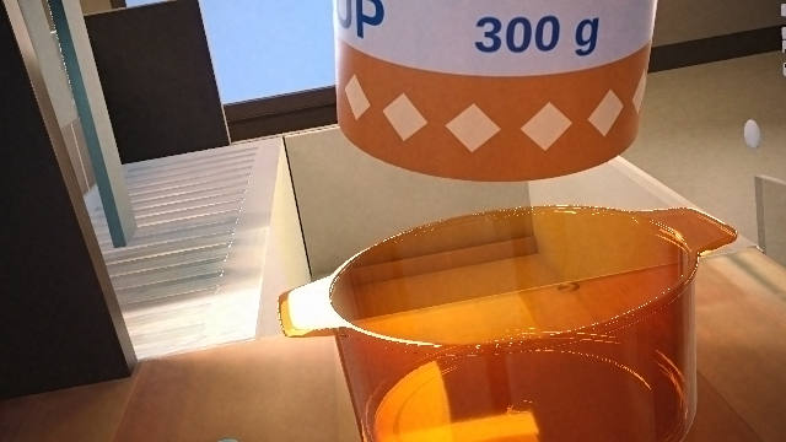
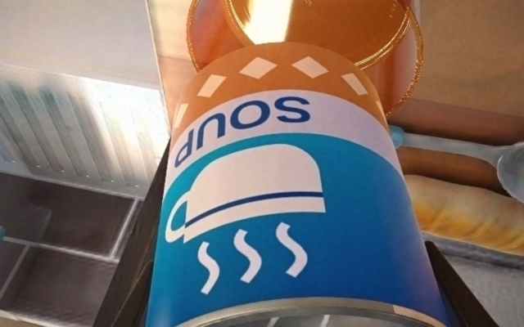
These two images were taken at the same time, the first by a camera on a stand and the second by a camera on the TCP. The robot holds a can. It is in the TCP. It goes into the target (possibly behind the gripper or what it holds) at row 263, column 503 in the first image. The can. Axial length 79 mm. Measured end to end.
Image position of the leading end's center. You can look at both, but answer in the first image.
(486, 113)
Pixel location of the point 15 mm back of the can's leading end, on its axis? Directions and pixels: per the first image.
(489, 47)
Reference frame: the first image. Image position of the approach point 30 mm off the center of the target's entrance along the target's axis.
(487, 136)
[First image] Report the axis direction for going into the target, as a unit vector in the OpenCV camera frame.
[0.16, 0.94, 0.29]
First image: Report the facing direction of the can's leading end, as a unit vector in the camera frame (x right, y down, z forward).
[0.01, 0.86, 0.51]
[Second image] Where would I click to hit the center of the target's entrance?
(299, 60)
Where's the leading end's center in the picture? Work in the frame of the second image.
(277, 130)
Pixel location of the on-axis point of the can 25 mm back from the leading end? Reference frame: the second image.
(282, 190)
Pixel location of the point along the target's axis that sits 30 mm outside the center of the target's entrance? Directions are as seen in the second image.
(283, 121)
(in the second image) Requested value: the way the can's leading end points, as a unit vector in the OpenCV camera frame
[-0.03, -0.72, 0.70]
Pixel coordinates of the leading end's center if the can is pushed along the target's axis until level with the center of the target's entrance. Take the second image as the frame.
(297, 58)
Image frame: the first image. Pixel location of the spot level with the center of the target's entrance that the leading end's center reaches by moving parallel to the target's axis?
(505, 261)
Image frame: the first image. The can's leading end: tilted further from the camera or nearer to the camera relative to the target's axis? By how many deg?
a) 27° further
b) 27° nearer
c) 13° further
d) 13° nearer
c
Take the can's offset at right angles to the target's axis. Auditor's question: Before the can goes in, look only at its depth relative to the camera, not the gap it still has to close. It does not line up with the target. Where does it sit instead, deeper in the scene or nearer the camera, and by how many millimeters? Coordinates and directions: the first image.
Deeper in the scene, 1.1 mm
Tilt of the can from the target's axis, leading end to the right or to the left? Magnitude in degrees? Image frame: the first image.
9° left
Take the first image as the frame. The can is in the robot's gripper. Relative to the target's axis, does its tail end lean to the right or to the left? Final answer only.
right
